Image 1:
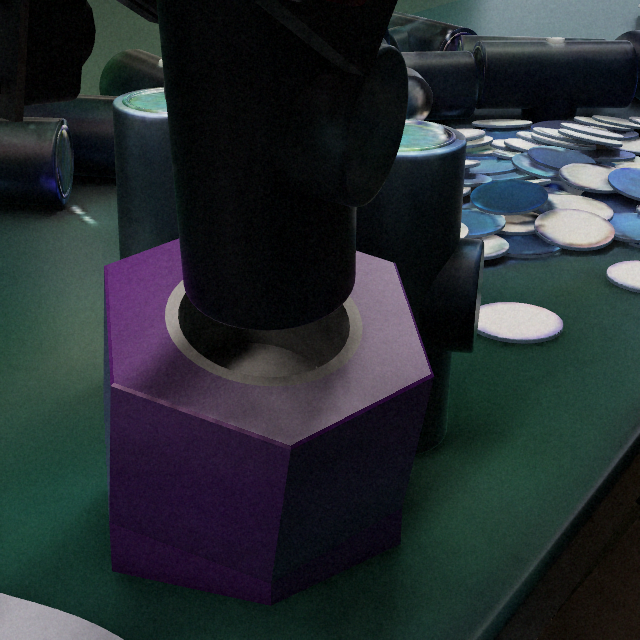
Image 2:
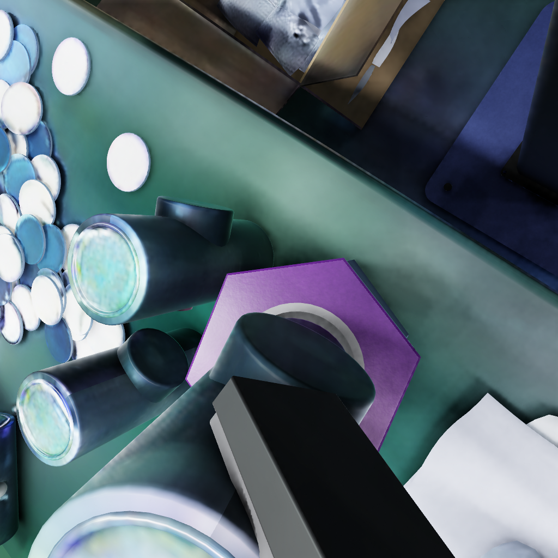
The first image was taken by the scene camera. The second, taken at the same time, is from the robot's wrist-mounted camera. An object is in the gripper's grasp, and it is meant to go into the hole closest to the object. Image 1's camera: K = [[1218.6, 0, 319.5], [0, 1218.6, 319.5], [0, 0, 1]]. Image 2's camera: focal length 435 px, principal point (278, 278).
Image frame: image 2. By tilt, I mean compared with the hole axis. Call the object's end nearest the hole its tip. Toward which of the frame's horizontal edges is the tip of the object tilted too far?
Toward the top edge
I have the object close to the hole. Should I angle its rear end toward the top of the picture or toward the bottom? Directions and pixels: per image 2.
Top
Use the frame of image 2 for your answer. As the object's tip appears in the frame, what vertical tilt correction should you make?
Tip tilted down
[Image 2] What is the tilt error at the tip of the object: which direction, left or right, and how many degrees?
Right, 3°
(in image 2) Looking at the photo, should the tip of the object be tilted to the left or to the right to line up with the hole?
To the left.
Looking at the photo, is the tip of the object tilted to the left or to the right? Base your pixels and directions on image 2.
To the right.
